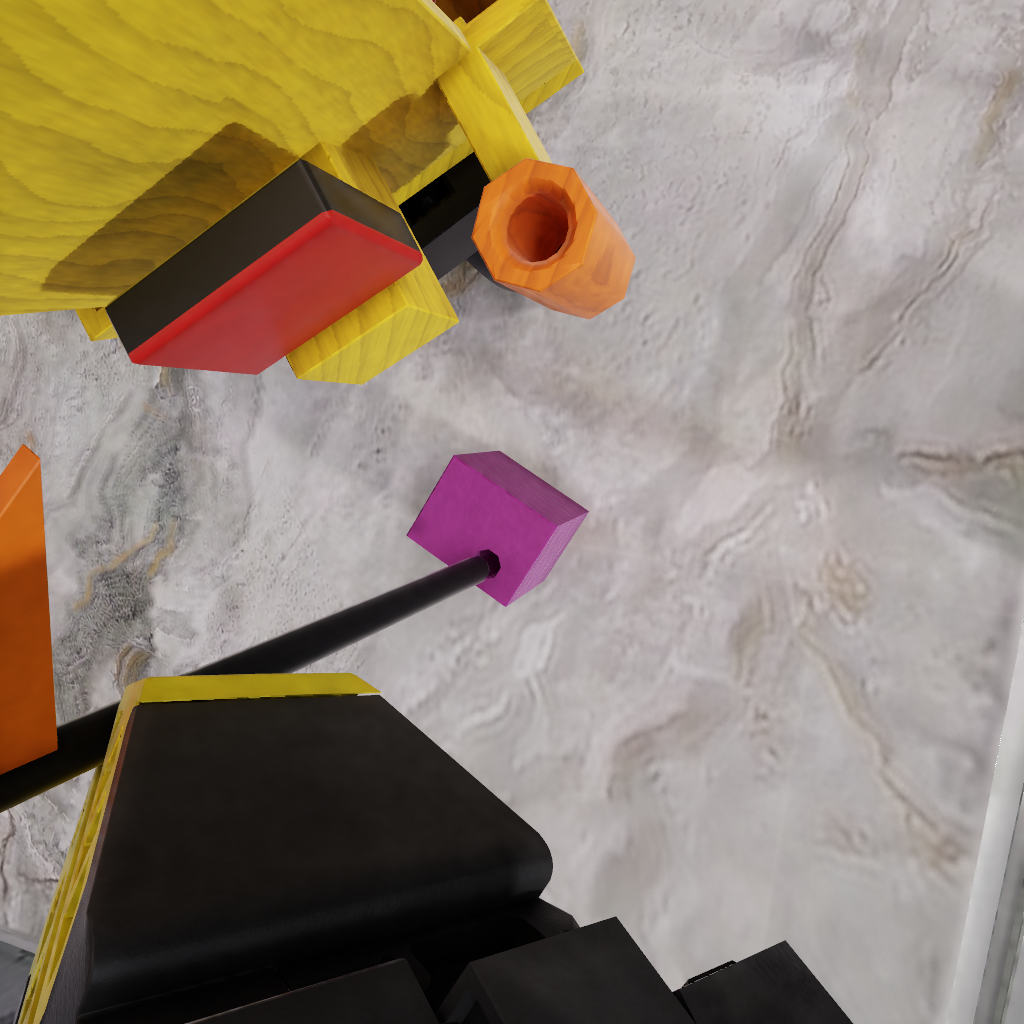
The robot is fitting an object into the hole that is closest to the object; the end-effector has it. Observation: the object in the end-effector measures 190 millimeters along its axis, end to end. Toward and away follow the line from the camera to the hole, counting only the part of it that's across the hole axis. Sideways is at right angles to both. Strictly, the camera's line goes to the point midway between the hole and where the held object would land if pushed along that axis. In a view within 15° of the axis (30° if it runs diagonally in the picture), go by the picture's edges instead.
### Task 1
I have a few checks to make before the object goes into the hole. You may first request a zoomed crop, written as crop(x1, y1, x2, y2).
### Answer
crop(420, 510, 540, 630)
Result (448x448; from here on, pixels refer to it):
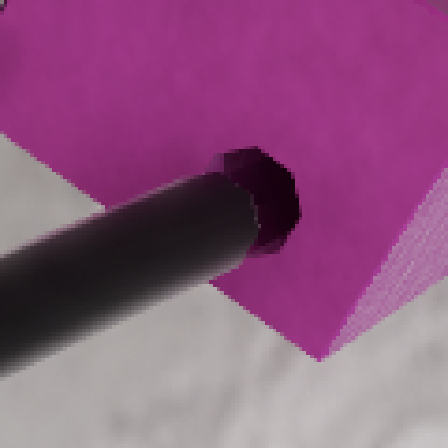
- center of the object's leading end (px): [222, 216]
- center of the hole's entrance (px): [246, 203]
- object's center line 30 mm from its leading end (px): [41, 296]
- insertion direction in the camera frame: [0.30, -0.10, 0.95]
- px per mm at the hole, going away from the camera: 10.8
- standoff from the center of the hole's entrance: 1.11 cm
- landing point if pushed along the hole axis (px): [264, 195]
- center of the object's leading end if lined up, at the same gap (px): [203, 224]
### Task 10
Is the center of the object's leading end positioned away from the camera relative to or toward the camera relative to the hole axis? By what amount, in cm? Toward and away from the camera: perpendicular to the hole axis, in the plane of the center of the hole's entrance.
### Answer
toward, 0.18 cm
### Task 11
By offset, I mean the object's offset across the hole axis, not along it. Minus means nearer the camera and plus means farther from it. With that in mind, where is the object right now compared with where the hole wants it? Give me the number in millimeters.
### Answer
-1.8 mm
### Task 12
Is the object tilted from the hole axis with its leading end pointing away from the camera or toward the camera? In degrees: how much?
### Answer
toward, 8 deg
